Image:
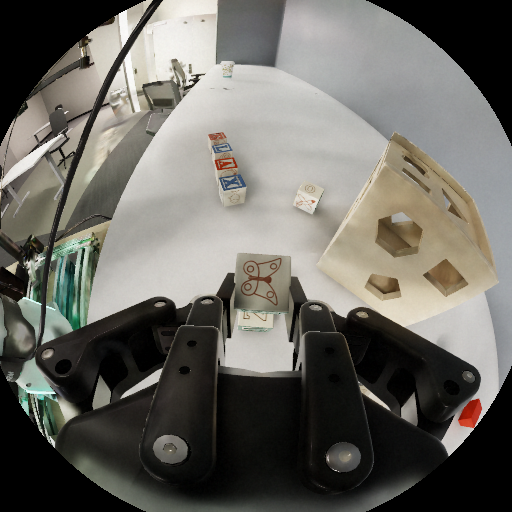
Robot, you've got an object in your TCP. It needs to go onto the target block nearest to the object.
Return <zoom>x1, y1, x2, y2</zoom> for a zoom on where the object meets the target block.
<zoom>200, 250, 320, 370</zoom>
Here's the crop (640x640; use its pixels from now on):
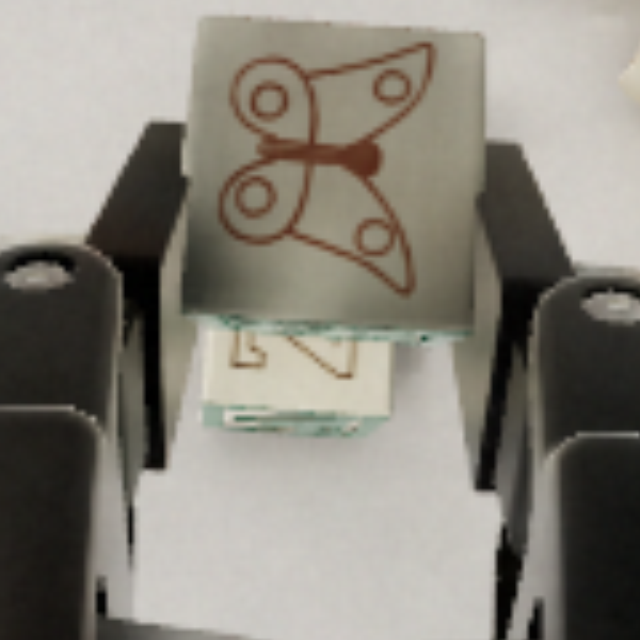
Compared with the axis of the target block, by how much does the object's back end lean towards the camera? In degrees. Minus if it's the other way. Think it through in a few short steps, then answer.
If it were straight, the object would be seen about 20° from end-on
It's seen about 9° from end-on
Its back end leans 20 - 9 = 11° nearer to the camera, so its bottom points further from the camera
Answer: 11
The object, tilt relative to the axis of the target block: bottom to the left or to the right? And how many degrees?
Right, 2°
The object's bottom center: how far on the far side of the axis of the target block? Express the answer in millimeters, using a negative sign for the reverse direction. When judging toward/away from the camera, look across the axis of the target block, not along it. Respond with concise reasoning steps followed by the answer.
Bottom at [332, 217], target block at [303, 316]
Gap along the axis ≈ 36.2 mm
Pushed straight on, it lands at [306, 291]
Its miss has a component of 24.0 px further from the camera
Scale that way ≈ 6.1 px/mm
Offset = 24.0 / 6.1 = 3.9 mm
Answer: 3.9
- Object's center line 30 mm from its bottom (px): [335, 167]
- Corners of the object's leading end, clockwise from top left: [224, 93], [454, 107], [445, 345], [202, 330]
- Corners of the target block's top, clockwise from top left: [217, 215], [400, 231], [394, 418], [199, 404]
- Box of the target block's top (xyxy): [199, 215, 400, 418]
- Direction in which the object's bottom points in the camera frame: [0.02, 0.34, 0.94]
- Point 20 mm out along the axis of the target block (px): [316, 282]
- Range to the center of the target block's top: 16.2 cm
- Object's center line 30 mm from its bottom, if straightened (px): [366, 118]
